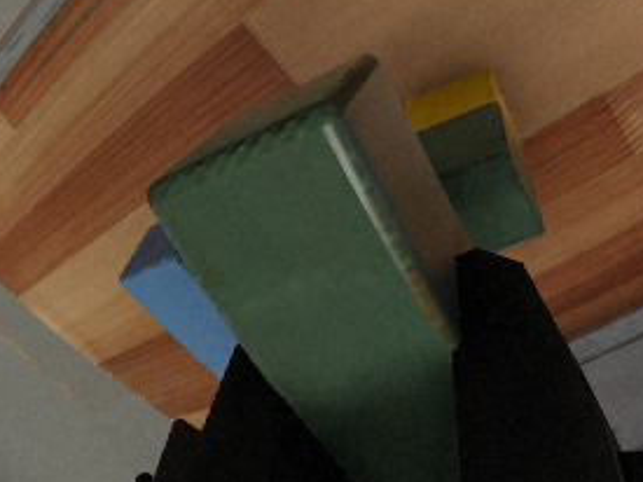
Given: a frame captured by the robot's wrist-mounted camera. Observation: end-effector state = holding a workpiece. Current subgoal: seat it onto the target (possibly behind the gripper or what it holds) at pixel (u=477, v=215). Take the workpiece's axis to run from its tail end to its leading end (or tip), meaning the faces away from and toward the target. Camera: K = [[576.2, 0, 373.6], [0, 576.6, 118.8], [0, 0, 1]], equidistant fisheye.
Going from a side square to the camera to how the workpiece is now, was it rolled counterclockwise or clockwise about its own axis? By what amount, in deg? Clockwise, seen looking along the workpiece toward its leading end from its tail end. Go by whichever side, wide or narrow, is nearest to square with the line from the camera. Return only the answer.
counterclockwise, 35°
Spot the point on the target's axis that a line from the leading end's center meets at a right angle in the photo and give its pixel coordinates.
(488, 345)
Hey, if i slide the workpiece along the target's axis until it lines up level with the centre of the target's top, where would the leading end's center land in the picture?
(417, 170)
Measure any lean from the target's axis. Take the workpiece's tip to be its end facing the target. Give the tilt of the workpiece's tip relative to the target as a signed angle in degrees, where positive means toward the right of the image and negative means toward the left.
+4°
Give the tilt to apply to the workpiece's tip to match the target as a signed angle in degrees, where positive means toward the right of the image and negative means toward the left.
-4°
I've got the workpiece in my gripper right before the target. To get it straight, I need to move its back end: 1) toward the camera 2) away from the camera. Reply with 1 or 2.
2
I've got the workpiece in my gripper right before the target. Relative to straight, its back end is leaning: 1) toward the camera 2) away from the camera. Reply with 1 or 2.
1
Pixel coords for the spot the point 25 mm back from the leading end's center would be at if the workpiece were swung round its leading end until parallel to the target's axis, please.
(405, 413)
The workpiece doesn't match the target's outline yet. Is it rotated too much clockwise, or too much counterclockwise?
It's rotated too much clockwise.
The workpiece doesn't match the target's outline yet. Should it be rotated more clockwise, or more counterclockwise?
It should be rotated more counterclockwise.
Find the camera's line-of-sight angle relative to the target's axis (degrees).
38°
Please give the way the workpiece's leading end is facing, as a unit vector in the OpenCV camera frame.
[0.17, -0.30, 0.94]
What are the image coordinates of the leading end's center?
(411, 299)
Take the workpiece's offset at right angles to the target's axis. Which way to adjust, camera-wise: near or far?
Far.
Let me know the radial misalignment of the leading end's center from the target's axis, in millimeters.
20.4 mm
